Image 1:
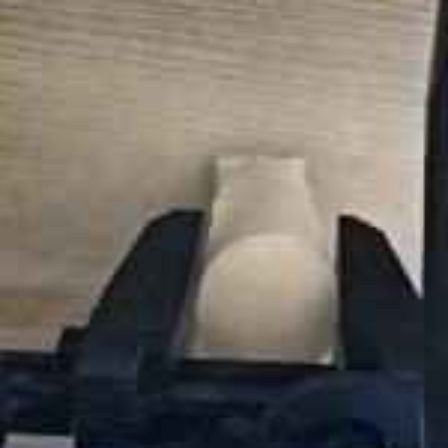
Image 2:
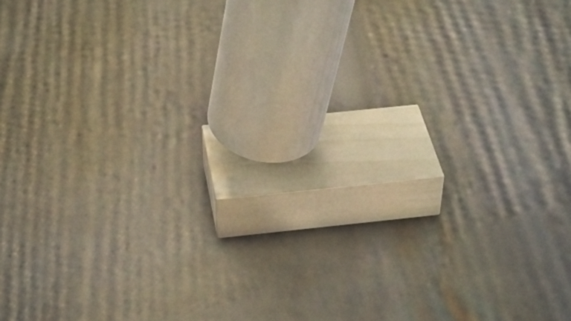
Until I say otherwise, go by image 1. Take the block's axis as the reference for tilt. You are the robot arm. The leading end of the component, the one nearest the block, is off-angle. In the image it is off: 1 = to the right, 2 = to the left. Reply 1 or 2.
1
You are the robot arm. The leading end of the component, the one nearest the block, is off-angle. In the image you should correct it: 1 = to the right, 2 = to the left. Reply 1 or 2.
2
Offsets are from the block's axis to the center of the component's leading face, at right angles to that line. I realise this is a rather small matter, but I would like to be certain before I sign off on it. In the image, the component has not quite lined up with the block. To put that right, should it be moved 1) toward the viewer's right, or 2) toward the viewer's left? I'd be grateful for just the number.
2
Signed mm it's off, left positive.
-1.0 mm
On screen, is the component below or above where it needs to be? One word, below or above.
above
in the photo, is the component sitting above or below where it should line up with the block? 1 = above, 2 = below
1
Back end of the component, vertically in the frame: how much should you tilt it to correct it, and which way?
8°, up
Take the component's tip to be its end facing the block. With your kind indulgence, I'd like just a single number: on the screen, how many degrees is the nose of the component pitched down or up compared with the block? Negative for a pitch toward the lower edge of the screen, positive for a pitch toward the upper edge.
+8°
